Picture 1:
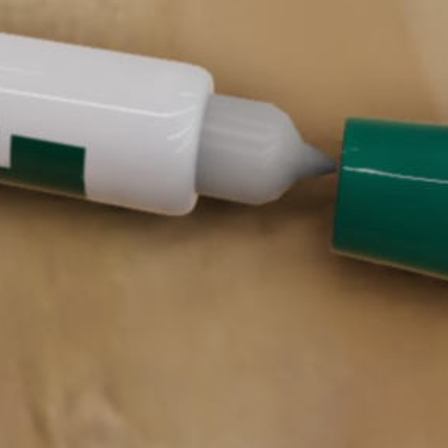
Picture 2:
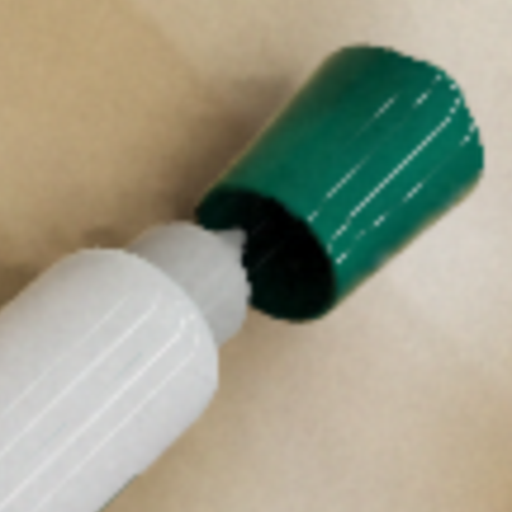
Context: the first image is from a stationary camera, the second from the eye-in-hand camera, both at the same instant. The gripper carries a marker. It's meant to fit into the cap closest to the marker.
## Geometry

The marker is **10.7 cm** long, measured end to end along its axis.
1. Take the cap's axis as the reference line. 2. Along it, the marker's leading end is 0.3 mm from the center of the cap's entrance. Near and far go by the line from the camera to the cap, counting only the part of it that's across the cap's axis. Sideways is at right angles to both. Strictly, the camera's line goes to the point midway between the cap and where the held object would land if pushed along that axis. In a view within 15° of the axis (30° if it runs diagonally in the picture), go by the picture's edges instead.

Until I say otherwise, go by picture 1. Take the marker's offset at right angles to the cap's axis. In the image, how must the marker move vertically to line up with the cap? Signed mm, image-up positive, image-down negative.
-1.7 mm

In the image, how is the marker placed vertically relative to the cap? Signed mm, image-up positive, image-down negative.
+1.7 mm

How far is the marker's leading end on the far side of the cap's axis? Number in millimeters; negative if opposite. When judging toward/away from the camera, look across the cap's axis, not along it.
+2.2

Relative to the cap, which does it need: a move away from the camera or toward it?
toward

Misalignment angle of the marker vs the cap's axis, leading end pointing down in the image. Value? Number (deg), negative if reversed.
+1

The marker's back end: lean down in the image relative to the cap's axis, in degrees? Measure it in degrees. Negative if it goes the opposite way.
-1
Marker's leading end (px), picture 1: (337, 167)
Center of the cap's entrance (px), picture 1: (338, 183)
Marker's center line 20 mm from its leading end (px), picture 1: (159, 135)
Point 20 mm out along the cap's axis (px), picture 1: (157, 154)
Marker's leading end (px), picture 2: (241, 233)
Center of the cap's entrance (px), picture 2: (264, 255)
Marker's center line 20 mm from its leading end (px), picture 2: (106, 357)
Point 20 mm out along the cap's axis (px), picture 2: (131, 384)
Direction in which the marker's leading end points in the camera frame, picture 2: [0.68, -0.49, 0.54]
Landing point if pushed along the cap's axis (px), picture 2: (243, 231)
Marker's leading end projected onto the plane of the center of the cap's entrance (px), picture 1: (339, 167)
